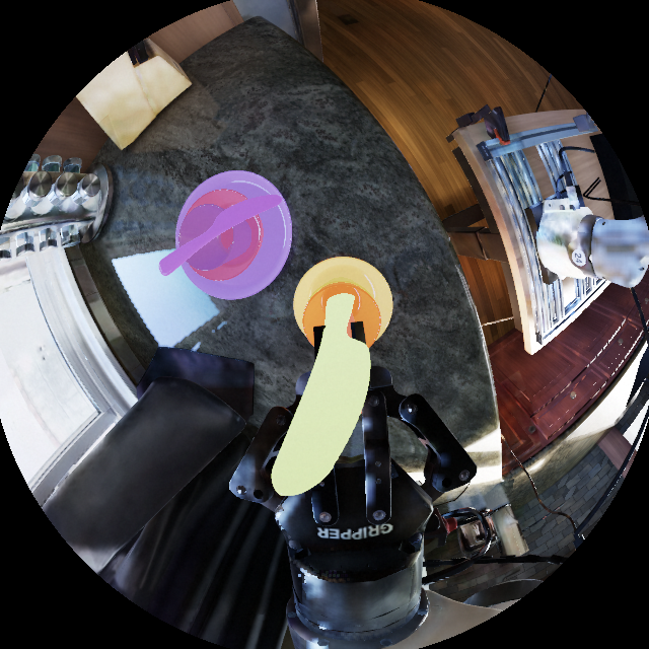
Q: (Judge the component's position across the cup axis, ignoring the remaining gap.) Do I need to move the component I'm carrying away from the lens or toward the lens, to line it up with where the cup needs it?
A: I need to move it away from the lens.
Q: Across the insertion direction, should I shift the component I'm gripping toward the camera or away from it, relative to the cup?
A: I should shift it away from the camera.
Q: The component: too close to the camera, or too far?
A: Too close
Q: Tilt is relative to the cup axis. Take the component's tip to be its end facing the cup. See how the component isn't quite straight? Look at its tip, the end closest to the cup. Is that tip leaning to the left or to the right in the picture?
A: Right
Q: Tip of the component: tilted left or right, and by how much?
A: Right by 3°
